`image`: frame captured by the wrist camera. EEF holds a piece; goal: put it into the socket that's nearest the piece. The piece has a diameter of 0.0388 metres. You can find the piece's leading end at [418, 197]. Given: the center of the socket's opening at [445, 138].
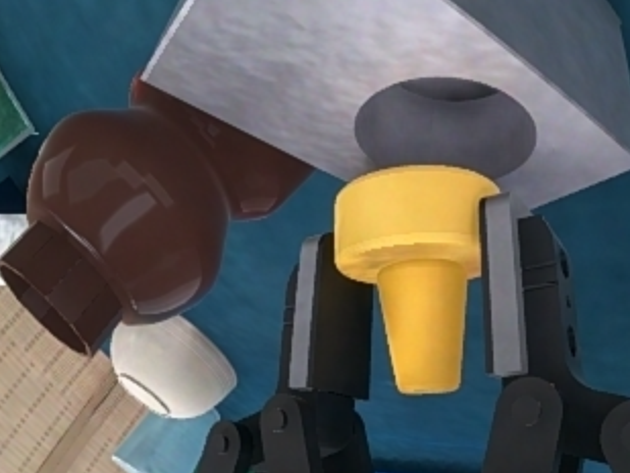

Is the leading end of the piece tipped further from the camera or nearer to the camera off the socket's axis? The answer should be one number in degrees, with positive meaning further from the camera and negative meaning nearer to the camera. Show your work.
If it were straight, the piece would be seen about 60° from end-on
It's seen about 68° from end-on
Its rear end leans 68 - 60 = 8° further from the camera, so its leading end points nearer to the camera
Answer: -8
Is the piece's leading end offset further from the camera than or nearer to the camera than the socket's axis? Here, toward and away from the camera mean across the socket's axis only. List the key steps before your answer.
Leading end at [418, 197], socket at [445, 138]
Gap along the axis ≈ 6.0 mm
Pushed straight in, it lands at [420, 176]
Its miss has a component of 39.4 px further from the camera
Scale that way ≈ 2.43 px/mm
Offset = 39.4 / 2.43 = 16.2 mm
Answer: further
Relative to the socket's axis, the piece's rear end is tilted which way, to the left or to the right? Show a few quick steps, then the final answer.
Leading end at [418, 197]
30 mm back along its center line: [424, 324]
If it were straight, that would be at [407, 320]
The difference has a component of 17.8 px to the right
At about 4.63 px/mm, that's 17.8 / 4.63 = 3.8 mm
Its rear end leans asin(3.8 / 30) = 7° that way, so its leading end points to the left
Answer: right
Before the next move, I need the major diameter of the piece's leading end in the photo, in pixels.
163 px
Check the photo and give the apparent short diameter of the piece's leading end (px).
62 px
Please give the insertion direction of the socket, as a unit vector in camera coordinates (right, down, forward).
[0.05, -0.87, 0.48]
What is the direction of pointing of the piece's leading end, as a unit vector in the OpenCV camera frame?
[-0.07, -0.93, 0.35]
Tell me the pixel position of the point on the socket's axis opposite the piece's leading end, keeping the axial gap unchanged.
[443, 161]
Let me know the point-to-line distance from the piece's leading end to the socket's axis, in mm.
17.0 mm
